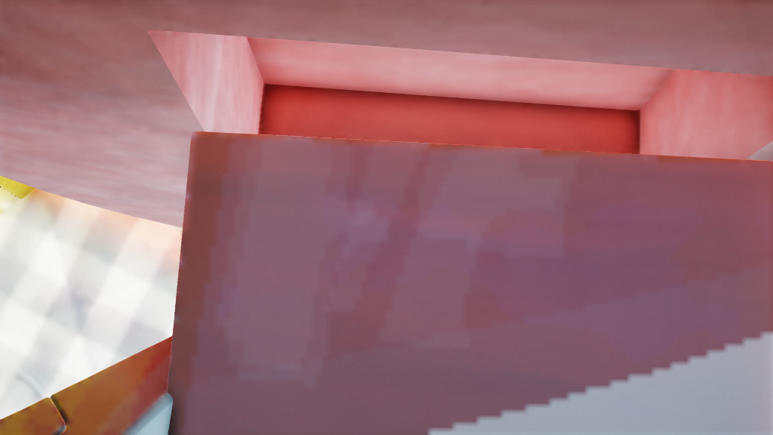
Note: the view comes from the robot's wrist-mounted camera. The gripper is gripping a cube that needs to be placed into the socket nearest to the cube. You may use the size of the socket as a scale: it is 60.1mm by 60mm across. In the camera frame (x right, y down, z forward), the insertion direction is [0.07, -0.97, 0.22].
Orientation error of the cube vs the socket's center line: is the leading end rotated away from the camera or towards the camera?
towards

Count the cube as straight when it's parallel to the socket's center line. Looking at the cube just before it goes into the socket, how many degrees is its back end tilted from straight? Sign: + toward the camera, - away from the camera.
-3°

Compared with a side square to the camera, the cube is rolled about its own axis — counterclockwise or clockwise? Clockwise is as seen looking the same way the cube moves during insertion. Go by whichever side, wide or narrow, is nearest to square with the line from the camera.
clockwise

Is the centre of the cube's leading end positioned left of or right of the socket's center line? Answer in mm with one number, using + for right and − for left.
-0.5

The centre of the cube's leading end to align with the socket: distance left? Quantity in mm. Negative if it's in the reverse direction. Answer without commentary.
-0.5

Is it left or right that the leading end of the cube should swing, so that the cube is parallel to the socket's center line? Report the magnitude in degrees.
right, 1°

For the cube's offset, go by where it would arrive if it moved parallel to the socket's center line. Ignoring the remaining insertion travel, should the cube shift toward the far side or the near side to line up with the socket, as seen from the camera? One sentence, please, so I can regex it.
It should shift toward the near side.

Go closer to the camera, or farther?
Closer.
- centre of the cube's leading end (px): (457,203)
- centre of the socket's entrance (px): (463,160)
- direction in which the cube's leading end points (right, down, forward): [0.05, -0.98, 0.18]
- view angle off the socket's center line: 73°
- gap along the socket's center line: 1.8 mm
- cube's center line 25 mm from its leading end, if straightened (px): (447,393)
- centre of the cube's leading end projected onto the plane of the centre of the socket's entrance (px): (458,190)
